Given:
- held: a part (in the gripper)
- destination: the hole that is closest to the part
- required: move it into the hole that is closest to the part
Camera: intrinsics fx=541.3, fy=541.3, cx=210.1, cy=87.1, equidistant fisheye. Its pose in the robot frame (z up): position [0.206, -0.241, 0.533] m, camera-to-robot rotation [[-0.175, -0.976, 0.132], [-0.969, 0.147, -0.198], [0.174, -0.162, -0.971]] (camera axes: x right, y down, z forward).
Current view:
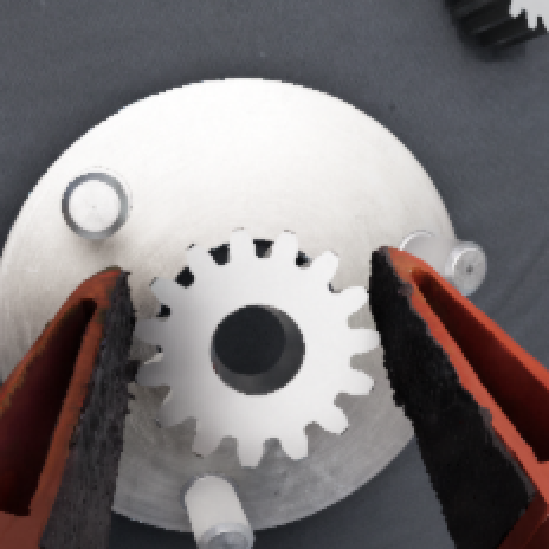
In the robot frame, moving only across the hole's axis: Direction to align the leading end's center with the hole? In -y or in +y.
-y

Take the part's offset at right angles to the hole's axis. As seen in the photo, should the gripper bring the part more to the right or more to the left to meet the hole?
It should bring it more to the right.

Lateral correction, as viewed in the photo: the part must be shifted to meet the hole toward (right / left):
Right

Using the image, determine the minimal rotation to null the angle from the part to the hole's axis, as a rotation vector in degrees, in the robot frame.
[8, -15, 0]

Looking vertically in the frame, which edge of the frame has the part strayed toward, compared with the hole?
The top edge

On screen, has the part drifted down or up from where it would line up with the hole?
Up

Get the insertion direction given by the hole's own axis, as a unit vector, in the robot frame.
[0.00, 0.00, -1.00]

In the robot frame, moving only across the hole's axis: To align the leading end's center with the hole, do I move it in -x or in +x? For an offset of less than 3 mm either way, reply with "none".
-x

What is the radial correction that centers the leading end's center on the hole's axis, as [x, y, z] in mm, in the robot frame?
[-8.4, -6.7, 0.0]

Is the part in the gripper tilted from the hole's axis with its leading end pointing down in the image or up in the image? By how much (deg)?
down, 14°

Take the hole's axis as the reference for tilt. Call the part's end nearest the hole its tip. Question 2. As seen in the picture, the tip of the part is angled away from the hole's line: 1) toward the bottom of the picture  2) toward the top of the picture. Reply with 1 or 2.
1

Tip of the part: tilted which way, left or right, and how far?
11° to the right

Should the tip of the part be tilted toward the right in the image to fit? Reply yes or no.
no
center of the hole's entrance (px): (251, 331)
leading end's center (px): (249, 340)
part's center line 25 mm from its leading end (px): (257, 350)
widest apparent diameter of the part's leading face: 199 px
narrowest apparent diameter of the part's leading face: 190 px
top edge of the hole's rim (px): (251, 239)
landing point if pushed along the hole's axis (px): (221, 308)
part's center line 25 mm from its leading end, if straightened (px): (285, 381)
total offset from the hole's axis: 11 mm
